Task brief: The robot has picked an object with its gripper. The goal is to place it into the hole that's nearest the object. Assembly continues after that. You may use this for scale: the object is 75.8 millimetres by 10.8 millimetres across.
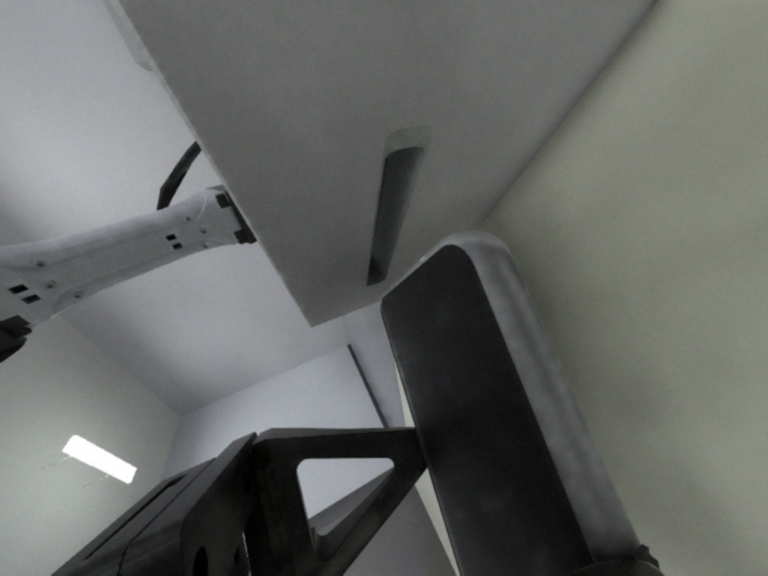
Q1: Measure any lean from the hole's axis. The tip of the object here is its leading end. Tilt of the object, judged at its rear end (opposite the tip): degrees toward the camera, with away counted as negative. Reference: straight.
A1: -6°
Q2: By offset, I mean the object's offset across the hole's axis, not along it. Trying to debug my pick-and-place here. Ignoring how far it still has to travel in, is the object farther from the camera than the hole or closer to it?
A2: Farther
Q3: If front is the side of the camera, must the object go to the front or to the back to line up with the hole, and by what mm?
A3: To the front, 2.9 mm.
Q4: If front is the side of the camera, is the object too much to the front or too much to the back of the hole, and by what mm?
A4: Too much to the back, 2.9 mm.
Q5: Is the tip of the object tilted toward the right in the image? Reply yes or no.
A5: yes
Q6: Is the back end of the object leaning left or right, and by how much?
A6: Left, 10°
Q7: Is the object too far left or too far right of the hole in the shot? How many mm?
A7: Right, 4.0 mm
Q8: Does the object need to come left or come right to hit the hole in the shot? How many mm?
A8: Left, 4.0 mm
